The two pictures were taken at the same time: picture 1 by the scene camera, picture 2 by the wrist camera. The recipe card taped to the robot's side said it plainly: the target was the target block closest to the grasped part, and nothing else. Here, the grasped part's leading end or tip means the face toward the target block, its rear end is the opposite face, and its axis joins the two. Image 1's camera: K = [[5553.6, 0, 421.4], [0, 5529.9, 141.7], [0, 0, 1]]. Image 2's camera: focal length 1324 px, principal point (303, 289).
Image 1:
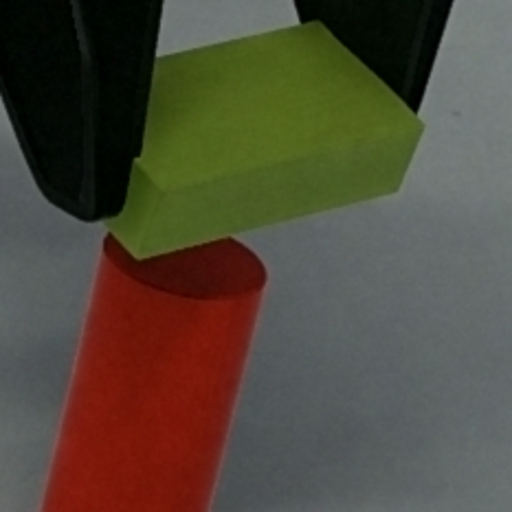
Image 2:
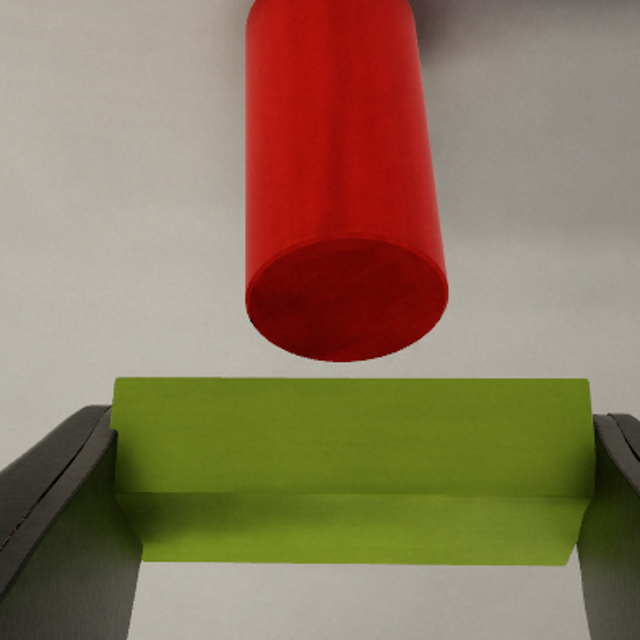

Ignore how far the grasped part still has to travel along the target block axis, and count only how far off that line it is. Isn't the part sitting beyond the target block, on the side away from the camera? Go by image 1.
No
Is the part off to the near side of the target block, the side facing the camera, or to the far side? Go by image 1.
near
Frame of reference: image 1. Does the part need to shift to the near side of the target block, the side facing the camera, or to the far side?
far
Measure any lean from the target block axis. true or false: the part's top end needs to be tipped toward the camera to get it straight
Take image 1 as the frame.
false
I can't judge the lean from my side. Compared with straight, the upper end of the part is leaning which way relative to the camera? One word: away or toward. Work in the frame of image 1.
toward
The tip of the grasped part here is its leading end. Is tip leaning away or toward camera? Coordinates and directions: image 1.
away
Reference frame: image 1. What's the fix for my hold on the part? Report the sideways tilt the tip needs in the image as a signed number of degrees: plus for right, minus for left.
6°
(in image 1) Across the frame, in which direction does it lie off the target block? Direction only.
right
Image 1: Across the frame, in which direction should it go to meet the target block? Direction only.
left
